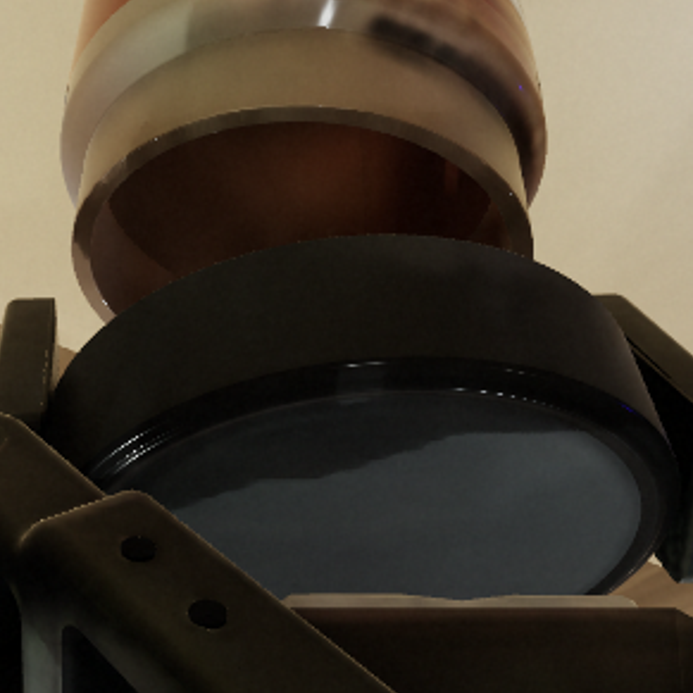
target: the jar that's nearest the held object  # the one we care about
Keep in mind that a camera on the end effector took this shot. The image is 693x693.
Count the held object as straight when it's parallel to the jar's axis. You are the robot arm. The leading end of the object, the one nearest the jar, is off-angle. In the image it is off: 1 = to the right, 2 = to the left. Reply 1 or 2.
2
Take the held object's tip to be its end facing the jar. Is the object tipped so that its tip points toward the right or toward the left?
Its tip points toward the left.
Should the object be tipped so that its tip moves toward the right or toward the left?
Its tip should move toward the right.
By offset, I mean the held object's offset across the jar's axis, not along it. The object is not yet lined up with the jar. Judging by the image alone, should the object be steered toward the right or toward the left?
Toward the left
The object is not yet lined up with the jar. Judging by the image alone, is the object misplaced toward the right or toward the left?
Toward the right
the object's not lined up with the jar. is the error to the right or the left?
to the right
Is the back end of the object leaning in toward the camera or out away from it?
toward
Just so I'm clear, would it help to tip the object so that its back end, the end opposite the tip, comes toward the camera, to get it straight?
No
